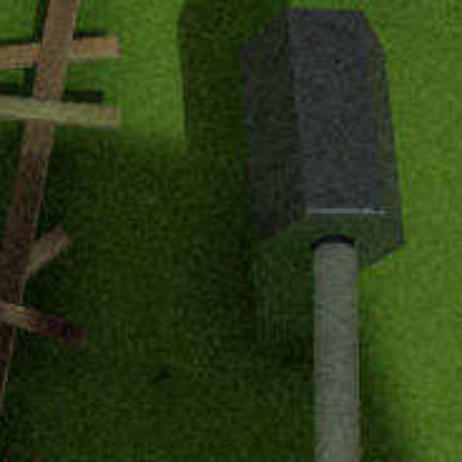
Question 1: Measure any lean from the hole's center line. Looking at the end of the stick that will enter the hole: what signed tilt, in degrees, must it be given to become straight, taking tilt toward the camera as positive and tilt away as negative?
5°
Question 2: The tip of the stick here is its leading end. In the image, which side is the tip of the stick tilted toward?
Right
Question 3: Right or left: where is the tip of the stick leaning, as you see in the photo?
right
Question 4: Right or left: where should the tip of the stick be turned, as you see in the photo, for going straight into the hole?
left
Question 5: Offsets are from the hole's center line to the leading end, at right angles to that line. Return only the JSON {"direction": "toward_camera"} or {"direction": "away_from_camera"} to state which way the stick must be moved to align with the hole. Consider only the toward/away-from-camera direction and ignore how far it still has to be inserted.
{"direction": "away_from_camera"}
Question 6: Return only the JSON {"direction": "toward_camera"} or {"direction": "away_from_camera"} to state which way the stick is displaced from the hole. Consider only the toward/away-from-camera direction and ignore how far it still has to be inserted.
{"direction": "toward_camera"}
